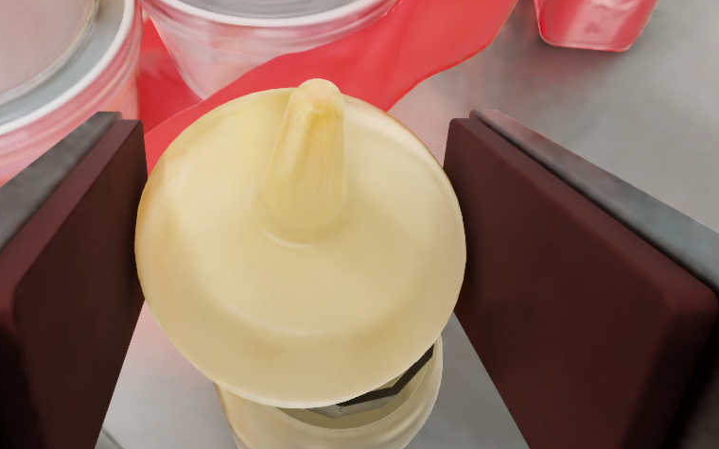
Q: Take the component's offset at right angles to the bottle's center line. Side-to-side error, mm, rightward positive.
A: -8.9 mm
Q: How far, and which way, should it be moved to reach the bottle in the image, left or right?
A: 8.9 mm right
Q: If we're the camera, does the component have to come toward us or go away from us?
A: away from us
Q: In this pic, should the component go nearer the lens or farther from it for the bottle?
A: Farther
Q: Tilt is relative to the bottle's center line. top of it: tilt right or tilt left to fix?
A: left
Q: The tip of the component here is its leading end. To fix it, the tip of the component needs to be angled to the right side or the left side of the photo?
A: It needs to be angled to the right side.
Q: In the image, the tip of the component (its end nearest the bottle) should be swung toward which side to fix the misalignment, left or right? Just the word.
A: right
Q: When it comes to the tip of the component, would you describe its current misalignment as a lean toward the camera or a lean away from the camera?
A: Away
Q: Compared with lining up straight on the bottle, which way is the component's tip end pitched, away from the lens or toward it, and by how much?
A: Away from the lens, 6°
